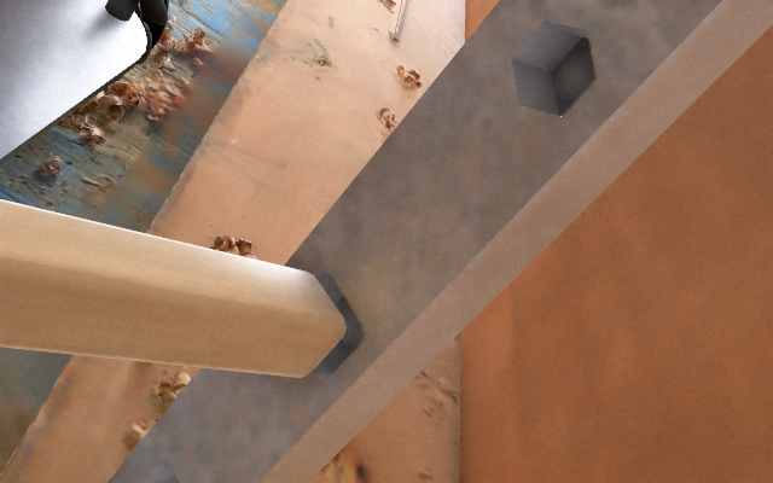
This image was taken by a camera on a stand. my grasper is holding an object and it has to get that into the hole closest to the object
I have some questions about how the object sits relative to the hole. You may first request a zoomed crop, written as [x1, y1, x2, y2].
[170, 103, 550, 483]
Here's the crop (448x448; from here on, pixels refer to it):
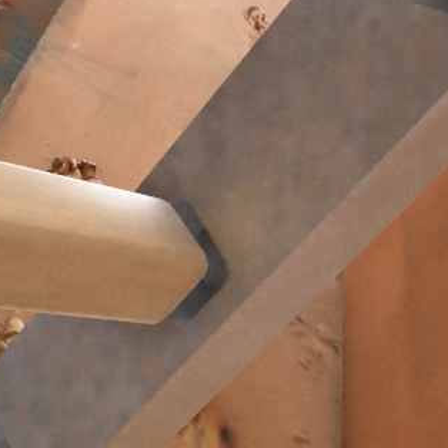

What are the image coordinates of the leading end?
(167, 262)

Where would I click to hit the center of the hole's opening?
(180, 262)

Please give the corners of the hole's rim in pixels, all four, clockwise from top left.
(183, 192), (234, 274), (178, 333), (131, 252)

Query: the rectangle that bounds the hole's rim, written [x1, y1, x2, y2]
[131, 192, 234, 333]

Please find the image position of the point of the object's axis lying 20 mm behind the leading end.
(96, 250)

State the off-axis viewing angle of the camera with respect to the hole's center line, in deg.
44°

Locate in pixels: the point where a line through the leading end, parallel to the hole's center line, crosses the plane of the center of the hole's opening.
(180, 261)

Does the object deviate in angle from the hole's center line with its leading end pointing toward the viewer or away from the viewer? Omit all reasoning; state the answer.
away

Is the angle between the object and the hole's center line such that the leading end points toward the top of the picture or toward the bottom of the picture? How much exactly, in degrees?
down, 9°

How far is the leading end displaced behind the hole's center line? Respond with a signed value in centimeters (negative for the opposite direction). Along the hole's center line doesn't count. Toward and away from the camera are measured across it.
-0.01

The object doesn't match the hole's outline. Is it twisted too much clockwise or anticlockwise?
anticlockwise

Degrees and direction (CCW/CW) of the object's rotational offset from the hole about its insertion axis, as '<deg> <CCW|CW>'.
6 CCW
